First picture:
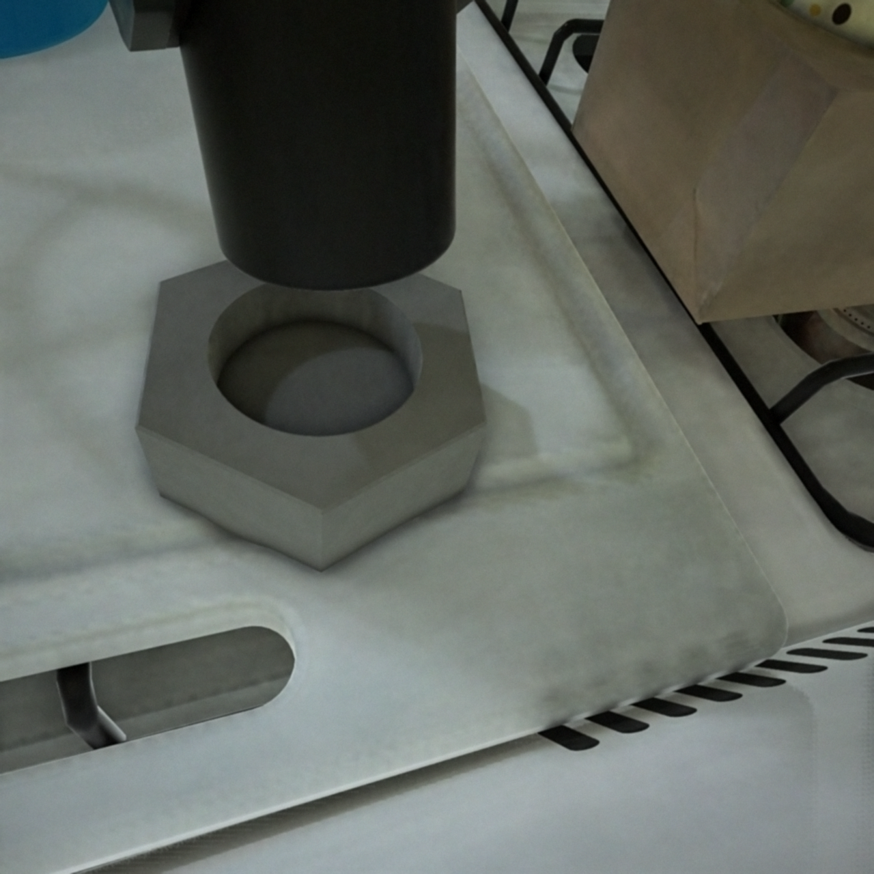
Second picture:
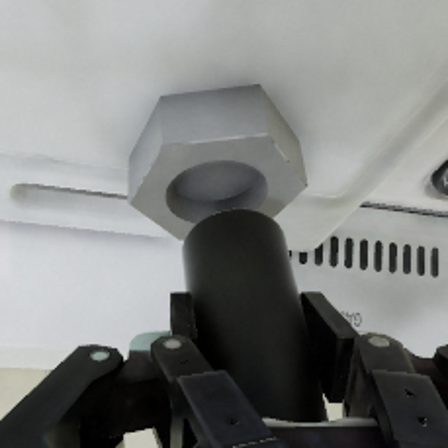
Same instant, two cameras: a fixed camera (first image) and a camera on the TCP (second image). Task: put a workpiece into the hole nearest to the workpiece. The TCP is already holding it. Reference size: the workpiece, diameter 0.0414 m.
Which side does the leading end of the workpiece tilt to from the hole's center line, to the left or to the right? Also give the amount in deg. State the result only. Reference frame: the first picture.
Right, 7°
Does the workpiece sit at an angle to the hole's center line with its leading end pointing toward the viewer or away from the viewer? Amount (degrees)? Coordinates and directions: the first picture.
Toward, 14°
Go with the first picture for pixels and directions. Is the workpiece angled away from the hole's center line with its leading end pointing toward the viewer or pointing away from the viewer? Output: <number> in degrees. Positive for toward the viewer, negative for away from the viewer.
14
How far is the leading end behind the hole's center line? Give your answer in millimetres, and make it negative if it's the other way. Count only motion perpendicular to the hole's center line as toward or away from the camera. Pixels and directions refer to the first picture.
2.8
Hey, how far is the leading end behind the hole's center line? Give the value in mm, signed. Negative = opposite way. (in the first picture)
2.8
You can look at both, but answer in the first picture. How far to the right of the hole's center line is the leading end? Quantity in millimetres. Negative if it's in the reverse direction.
3.7
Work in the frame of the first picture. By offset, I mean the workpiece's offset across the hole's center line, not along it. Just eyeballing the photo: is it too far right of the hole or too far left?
It's too far right.
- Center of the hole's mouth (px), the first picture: (317, 349)
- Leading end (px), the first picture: (339, 238)
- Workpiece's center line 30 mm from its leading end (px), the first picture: (320, 47)
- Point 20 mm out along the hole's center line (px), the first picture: (318, 275)
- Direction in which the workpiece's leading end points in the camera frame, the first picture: [0.00, 0.75, 0.66]
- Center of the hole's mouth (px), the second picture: (216, 195)
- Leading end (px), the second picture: (232, 247)
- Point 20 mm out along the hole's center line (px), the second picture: (219, 235)
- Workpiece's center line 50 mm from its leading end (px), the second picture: (249, 350)
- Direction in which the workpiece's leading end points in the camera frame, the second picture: [-0.01, -0.75, 0.66]
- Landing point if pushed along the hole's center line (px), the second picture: (227, 194)
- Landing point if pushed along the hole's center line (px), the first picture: (336, 339)
